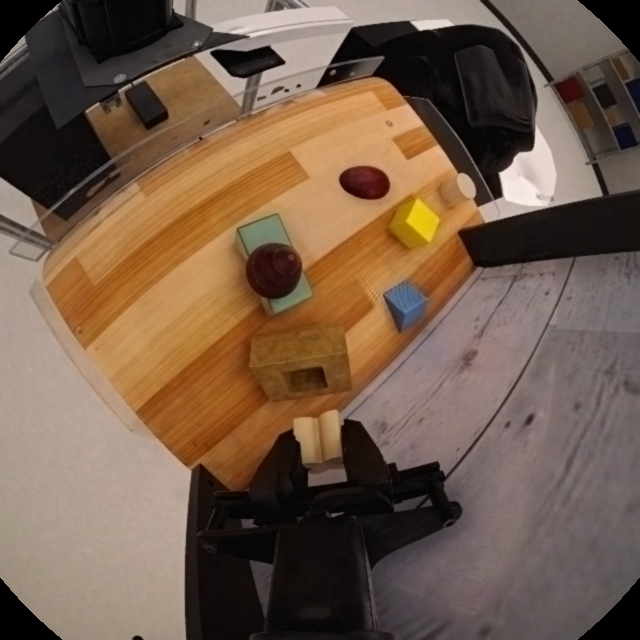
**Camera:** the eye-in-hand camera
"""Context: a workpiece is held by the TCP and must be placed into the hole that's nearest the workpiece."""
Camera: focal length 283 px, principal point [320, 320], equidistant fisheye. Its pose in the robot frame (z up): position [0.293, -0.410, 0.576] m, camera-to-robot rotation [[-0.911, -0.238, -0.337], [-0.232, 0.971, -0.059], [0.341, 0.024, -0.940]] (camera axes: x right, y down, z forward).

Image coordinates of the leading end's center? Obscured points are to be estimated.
[321, 422]
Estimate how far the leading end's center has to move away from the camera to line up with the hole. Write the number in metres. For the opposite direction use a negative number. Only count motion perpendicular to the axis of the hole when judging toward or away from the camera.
0.0041
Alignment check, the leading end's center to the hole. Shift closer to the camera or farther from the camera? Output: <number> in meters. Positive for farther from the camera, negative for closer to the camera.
0.0041
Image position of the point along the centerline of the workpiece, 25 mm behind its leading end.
[325, 465]
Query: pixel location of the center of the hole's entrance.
[305, 380]
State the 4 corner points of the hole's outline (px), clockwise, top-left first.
[280, 372], [322, 366], [328, 387], [290, 393]
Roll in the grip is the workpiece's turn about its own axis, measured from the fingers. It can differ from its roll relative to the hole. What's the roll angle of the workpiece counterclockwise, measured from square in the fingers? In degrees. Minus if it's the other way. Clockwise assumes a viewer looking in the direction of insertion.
9
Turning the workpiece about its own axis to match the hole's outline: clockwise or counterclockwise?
Clockwise
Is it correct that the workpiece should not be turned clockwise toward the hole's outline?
No
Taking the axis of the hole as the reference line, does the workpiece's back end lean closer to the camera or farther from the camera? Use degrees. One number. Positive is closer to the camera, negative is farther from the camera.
0
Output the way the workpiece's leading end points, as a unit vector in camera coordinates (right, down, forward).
[-0.10, -0.70, 0.71]
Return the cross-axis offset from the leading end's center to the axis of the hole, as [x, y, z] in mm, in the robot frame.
[4.8, 4.8, -4.7]
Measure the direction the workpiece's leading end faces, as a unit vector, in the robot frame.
[0.01, -0.70, -0.71]
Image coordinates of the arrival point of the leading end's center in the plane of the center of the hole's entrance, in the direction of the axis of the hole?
[316, 376]
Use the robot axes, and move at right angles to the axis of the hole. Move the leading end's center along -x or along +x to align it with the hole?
+x
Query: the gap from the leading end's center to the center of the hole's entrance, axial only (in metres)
0.0312 m
